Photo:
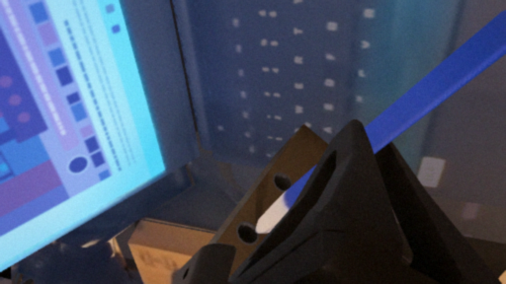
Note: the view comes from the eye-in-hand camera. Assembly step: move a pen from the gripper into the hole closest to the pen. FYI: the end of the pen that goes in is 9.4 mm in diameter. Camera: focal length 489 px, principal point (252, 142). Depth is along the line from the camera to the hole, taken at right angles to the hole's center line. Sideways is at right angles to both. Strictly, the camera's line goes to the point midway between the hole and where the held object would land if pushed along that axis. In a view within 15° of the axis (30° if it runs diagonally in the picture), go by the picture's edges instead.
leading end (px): (257, 230)
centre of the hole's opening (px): (247, 233)
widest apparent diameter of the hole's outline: 22 px
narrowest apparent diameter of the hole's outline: 17 px
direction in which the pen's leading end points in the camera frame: [-0.45, 0.51, 0.73]
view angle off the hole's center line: 36.7°
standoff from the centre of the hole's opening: 1.4 mm
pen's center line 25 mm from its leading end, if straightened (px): (283, 208)
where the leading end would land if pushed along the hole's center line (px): (256, 232)
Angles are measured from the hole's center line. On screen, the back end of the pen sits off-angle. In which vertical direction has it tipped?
Down
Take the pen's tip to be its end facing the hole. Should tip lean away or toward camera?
toward
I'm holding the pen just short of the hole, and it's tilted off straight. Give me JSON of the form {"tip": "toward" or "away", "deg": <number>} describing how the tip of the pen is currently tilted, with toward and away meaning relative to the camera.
{"tip": "away", "deg": 1.7}
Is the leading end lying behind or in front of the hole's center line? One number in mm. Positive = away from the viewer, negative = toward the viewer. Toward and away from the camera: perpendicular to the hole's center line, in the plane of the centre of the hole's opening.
+4.4
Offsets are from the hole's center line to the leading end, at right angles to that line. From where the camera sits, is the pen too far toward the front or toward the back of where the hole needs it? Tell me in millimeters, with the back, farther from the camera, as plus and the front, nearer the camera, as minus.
+4.4 mm
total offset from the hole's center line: 5.0 mm
